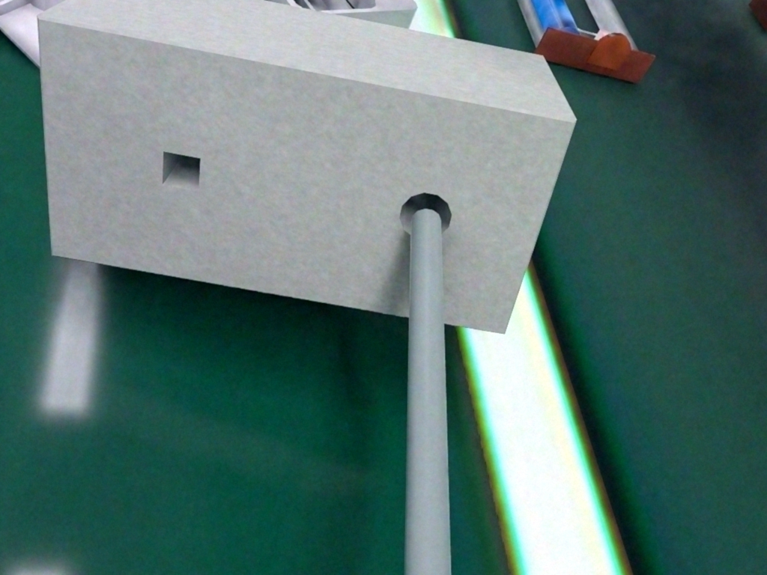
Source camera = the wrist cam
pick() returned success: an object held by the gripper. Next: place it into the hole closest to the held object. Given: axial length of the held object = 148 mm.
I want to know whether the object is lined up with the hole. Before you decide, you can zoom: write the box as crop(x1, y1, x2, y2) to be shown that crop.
crop(350, 150, 530, 330)
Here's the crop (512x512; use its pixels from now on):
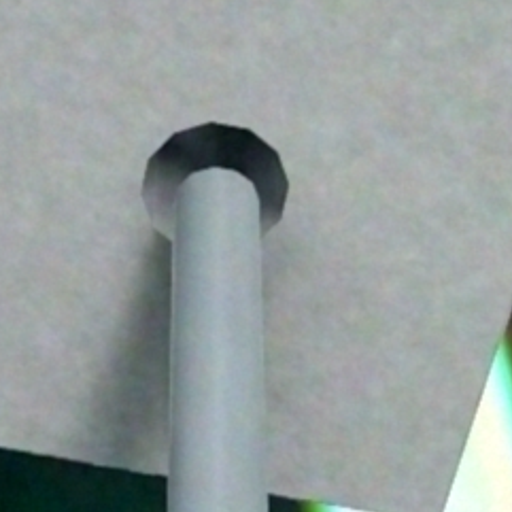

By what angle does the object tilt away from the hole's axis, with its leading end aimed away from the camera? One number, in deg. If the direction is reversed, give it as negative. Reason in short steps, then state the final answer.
If it were straight, the object would be seen about 27° from end-on
It's seen about 38° from end-on
Its back end leans 38 - 27 = 11° further from the camera, so its leading end points nearer to the camera
So: -11
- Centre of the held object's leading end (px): [216, 201]
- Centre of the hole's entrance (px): [214, 189]
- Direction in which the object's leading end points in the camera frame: [0.04, -0.69, 0.73]
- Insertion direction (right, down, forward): [0.04, -0.53, 0.85]
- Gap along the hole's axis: 2.1 mm
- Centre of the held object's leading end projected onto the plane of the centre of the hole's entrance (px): [215, 190]
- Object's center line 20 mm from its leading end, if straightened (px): [218, 324]
